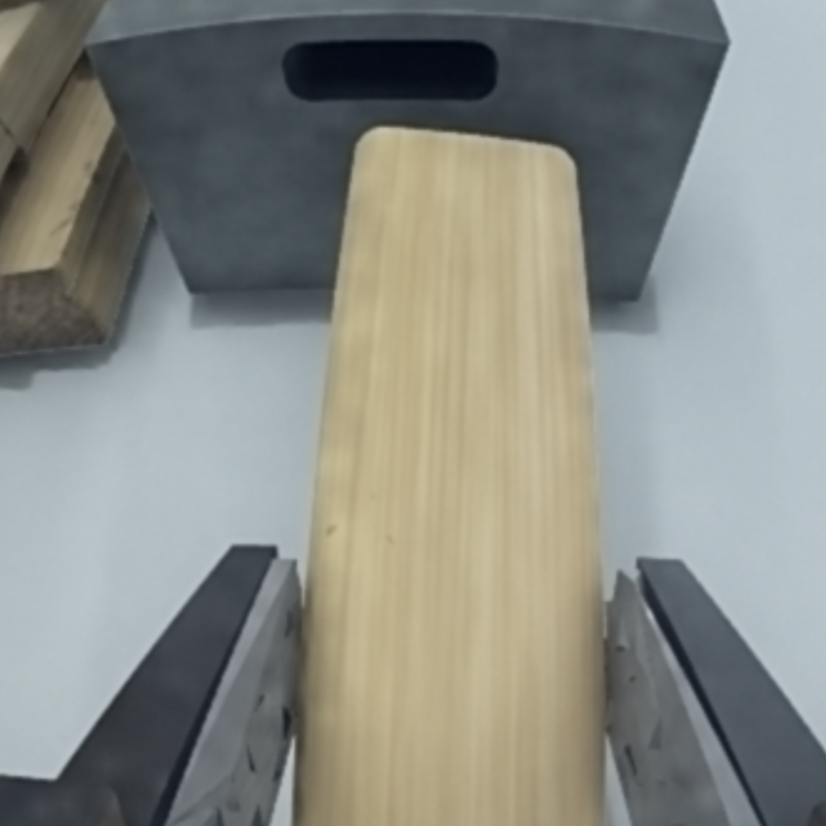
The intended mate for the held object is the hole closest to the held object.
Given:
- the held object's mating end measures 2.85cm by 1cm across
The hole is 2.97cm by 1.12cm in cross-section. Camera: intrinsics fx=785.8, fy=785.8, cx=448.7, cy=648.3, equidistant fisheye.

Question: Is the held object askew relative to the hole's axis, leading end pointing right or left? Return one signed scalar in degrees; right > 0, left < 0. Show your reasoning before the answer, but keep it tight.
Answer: Leading end at [465, 157]
50 mm back along its center line: [457, 491]
If it were straight, that would be at [454, 493]
The difference has a component of 2.2 px right
At about 9.91 px/mm, that's 2.2 / 9.91 = 0.2 mm
Its back end leans asin(0.2 / 50) = 0° that way
So: 0
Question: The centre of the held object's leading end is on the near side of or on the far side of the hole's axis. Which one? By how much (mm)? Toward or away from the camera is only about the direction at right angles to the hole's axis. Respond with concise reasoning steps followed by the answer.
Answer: Leading end at [465, 157], hole at [389, 70]
Gap along the axis ≈ 13.9 mm
Pushed straight in, it lands at [467, 97]
Its miss has a component of 21.5 px to the far side
Scale that way ≈ 5.31 px/mm
Offset = 21.5 / 5.31 = 4.0 mm
So: far side, 4.0 mm
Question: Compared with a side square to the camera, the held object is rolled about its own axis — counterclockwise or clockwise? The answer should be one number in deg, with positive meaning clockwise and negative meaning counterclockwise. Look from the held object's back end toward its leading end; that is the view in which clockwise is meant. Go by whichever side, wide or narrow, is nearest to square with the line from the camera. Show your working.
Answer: Across its leading end, its midline runs from [357, 148] to [569, 171]
Square to the camera, that would run from [358, 157] to [571, 162]
So it's rolled about 7° clockwise
So: 7
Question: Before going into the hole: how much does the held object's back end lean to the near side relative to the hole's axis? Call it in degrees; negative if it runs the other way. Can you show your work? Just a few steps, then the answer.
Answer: If it were straight, the held object would be seen about 42° from end-on
It's seen about 41° from end-on
Its back end leans 42 - 41 = 1° to the near side, so its leading end points to the far side
So: 1
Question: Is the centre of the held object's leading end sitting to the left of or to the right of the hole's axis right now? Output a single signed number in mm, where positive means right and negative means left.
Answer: 11.1
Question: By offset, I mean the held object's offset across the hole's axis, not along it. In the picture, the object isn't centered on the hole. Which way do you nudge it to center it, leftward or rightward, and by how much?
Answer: Leftward, 11.1 mm
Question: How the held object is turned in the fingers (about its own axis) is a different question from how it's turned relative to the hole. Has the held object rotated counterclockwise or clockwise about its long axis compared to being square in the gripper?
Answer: clockwise
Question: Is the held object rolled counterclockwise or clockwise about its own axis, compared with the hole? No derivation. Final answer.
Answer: clockwise
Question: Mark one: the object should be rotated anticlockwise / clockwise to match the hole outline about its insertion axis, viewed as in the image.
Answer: anticlockwise
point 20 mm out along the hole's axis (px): [377, 159]
